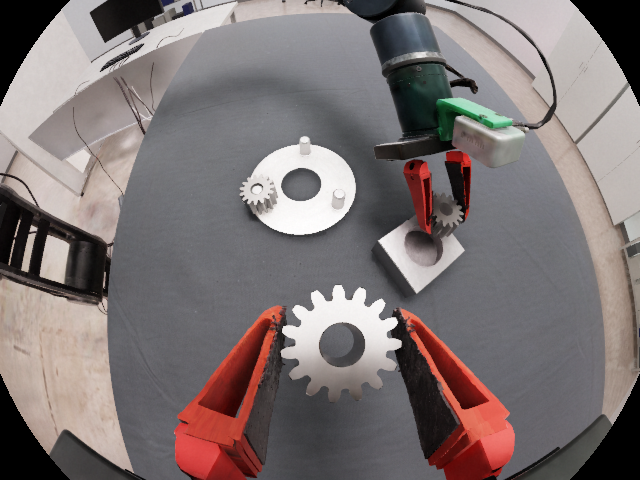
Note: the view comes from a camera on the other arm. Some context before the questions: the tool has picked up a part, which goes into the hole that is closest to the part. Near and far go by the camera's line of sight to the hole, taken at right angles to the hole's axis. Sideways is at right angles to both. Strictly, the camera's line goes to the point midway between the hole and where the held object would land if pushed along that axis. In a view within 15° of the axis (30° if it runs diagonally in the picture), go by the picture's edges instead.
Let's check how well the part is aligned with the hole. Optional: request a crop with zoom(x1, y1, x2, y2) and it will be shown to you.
zoom(360, 160, 500, 300)
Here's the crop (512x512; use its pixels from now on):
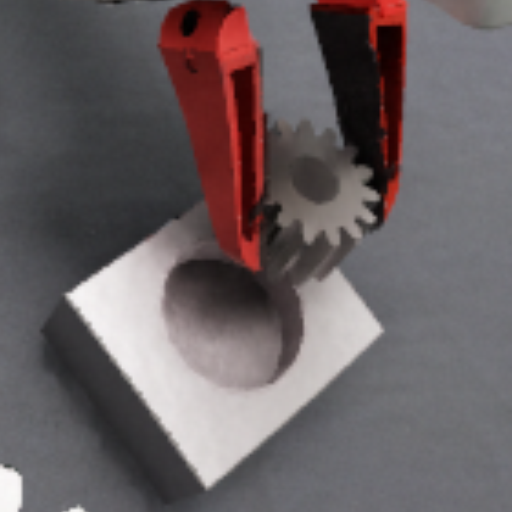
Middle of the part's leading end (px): (281, 224)
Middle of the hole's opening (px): (235, 312)
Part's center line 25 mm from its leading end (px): (313, 179)
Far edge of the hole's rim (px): (283, 268)
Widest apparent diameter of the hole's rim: 158 px
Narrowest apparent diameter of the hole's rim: 134 px
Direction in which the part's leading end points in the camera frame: [0.04, 0.43, 0.90]
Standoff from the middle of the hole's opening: 10.2 mm
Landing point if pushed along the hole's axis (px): (267, 238)
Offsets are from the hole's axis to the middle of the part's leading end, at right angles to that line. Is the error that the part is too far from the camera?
Yes
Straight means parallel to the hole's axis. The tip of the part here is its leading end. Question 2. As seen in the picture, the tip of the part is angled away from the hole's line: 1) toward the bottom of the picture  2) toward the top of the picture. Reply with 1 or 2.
1
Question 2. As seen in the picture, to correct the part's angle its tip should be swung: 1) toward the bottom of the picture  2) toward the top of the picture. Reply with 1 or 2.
2
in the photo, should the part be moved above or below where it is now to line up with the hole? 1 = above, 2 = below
2
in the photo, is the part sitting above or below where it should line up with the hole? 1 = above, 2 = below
1
